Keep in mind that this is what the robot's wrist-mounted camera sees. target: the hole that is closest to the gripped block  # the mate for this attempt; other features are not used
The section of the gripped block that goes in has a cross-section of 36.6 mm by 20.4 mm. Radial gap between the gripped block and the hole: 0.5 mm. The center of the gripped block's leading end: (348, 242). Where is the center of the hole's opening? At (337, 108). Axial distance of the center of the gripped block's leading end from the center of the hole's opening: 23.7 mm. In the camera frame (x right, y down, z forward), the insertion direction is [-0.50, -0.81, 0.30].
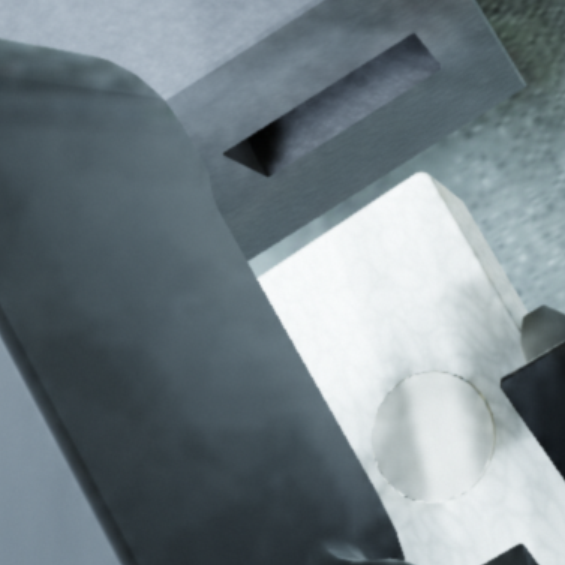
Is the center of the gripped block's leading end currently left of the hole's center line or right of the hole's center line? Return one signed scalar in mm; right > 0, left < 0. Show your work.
Leading end at (348, 242), hole at (337, 108)
Gap along the axis ≈ 23.7 mm
Pushed straight in, it lands at (282, 122)
Its miss has a component of 55.1 px left
Scale that way ≈ 5.95 px/mm
Offset = 55.1 / 5.95 = 9.3 mm
Answer: -9.3
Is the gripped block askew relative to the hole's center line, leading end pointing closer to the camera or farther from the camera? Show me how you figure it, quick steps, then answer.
If it were straight, the gripped block would be seen about 75° from end-on
It's seen about 71° from end-on
Its tail end leans 75 - 71 = 4° closer to the camera, so its leading end points farther from the camera
Answer: farther
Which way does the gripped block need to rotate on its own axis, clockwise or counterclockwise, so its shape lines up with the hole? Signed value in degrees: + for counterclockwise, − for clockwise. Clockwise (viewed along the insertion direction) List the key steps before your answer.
Across its leading end, its midline runs from (254, 303) to (442, 181)
Matched to the hole, that would run from (253, 303) to (443, 181)
So it's rolled about 1° counterclockwise
Answer: -1
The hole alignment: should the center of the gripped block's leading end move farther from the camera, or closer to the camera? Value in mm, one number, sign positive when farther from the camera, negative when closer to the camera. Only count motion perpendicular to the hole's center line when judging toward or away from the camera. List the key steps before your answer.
Leading end at (348, 242), hole at (337, 108)
Gap along the axis ≈ 23.7 mm
Pushed straight in, it lands at (282, 122)
Its miss has a component of 14.3 px closer to the camera
Scale that way ≈ 2.16 px/mm
Offset = 14.3 / 2.16 = 6.6 mm
Answer: 6.6
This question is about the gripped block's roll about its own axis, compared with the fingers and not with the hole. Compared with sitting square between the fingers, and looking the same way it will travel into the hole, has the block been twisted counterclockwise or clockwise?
clockwise
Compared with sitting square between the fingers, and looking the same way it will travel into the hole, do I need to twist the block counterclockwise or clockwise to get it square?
counterclockwise
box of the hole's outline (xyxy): [221, 32, 442, 177]
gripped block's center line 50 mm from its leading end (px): (502, 528)
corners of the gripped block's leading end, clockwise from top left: (226, 295), (424, 166), (459, 195), (279, 311)
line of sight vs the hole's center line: 69°
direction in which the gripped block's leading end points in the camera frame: [-0.50, -0.78, 0.37]
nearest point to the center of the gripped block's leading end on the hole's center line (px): (402, 223)
